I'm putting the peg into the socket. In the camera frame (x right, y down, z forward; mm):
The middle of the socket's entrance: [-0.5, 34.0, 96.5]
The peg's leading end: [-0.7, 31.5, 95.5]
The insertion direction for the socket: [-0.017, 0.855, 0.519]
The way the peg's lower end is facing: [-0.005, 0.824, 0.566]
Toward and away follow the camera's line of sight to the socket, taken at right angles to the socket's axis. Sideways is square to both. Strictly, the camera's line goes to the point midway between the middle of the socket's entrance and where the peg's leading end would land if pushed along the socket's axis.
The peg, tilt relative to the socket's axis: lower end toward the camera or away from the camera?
Away
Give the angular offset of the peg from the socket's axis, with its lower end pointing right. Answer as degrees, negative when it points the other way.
1
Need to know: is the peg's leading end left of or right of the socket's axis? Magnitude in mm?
Left, 0.3 mm
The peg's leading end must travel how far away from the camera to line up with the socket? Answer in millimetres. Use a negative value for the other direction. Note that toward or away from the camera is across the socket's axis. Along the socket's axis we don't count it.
-0.4
